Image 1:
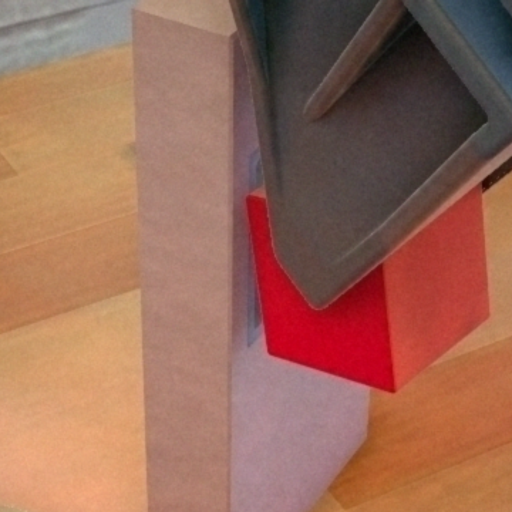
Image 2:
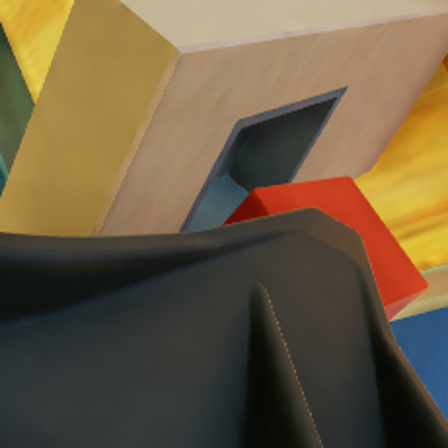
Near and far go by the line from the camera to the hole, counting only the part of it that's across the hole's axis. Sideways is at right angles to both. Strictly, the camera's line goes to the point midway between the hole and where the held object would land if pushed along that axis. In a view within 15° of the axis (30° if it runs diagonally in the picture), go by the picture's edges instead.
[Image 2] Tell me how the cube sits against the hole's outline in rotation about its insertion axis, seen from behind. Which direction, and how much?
Clockwise, 2 degrees
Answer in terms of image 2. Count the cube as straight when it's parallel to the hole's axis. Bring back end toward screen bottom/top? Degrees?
Toward screen top, 14°
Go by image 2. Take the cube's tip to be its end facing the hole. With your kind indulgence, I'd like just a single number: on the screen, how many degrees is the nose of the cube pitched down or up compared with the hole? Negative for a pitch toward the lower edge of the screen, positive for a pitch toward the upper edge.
+14°
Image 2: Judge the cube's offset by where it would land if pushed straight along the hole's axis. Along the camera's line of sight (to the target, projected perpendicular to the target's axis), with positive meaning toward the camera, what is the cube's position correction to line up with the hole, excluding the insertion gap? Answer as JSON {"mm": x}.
{"mm": 5.9}
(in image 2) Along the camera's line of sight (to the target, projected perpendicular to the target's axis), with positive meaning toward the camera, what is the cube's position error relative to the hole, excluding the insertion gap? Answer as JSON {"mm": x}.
{"mm": -5.9}
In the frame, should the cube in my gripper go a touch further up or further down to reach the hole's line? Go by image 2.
up
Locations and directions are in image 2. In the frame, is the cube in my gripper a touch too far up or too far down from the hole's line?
down
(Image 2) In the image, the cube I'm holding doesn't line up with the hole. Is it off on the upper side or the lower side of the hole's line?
lower
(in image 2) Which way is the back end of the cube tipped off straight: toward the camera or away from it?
The back end is tipped toward the camera.
